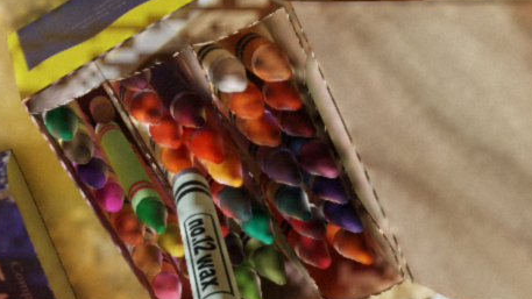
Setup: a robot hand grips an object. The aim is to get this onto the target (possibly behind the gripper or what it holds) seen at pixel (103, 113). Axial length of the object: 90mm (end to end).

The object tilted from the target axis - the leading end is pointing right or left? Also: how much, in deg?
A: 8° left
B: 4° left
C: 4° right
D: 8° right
D
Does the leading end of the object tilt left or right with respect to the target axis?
right
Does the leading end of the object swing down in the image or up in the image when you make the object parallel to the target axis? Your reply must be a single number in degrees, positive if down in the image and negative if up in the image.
3
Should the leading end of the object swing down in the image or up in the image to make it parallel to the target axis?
down
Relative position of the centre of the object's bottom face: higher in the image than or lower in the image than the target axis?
higher
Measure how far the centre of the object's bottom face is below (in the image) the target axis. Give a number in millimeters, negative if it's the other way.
-9
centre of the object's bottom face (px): (189, 182)
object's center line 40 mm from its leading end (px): (209, 267)
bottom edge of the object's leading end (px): (189, 198)
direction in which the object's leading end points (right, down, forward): [-0.15, -0.51, 0.84]
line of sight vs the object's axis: 23°
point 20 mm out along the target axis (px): (113, 130)
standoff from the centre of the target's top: 97 mm
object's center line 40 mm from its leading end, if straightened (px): (239, 253)
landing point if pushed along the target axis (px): (119, 83)
